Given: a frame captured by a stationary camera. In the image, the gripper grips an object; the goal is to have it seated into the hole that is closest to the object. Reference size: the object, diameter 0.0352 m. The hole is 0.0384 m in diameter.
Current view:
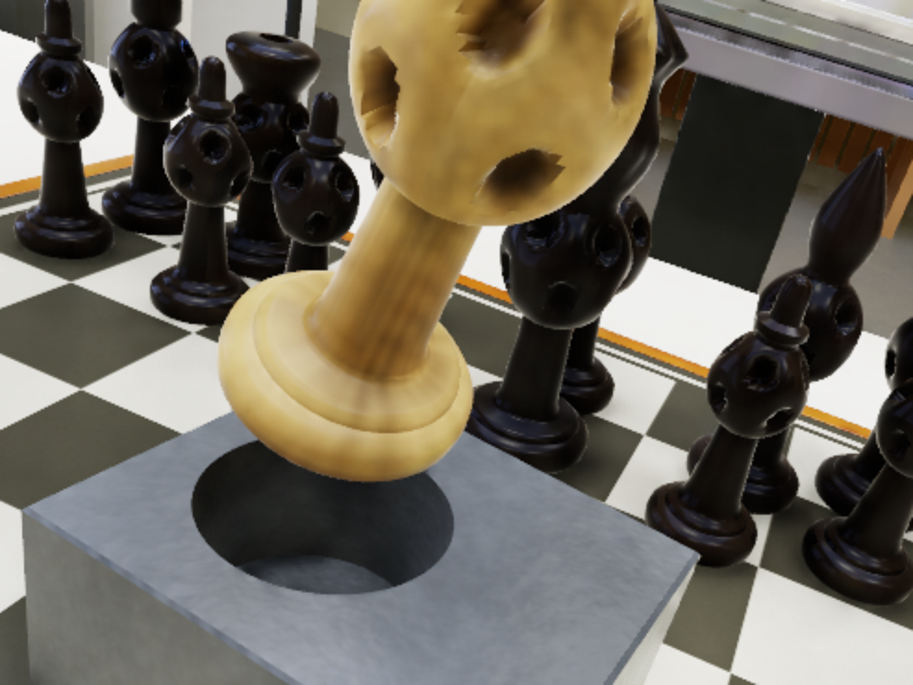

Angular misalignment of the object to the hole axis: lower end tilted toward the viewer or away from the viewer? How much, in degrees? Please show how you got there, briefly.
If it were straight, the object would be seen about 60° from end-on
It's seen about 45° from end-on
Its upper end leans 60 - 45 = 15° toward the viewer, so its lower end points away from the viewer
Answer: Away, 15°
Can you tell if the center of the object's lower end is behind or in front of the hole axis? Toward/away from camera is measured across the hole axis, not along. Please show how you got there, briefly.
Lower end at [343, 385], hole at [328, 506]
Gap along the axis ≈ 20.0 mm
Pushed straight in, it lands at [325, 497]
Its miss has a component of 8.0 px away from the viewer
Scale that way ≈ 4.03 px/mm
Offset = 8.0 / 4.03 = 2.0 mm
Answer: Behind
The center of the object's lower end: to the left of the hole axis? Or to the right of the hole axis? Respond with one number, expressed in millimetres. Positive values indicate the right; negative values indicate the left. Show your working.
Lower end at [343, 385], hole at [328, 506]
Gap along the axis ≈ 20.0 mm
Pushed straight in, it lands at [325, 497]
Its miss has a component of 3.6 px to the left
Scale that way ≈ 6.78 px/mm
Offset = 3.6 / 6.78 = 0.5 mm
Answer: -0.5
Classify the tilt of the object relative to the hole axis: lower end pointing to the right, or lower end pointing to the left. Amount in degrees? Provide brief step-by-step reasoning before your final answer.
Lower end at [343, 385]
50 mm back along its center line: [482, 76]
If it were straight, that would be at [404, 8]
The difference has a component of 84.1 px to the right
At about 9.34 px/mm, that's 84.1 / 9.34 = 9.0 mm
Its upper end leans asin(9.0 / 50) = 10° that way, so its lower end points to the left
Answer: Left, 10°
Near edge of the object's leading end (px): [321, 479]
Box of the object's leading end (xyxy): [214, 296, 459, 486]
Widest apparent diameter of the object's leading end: 255 px
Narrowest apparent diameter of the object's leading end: 175 px
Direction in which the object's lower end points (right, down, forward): [-0.44, 0.61, 0.66]
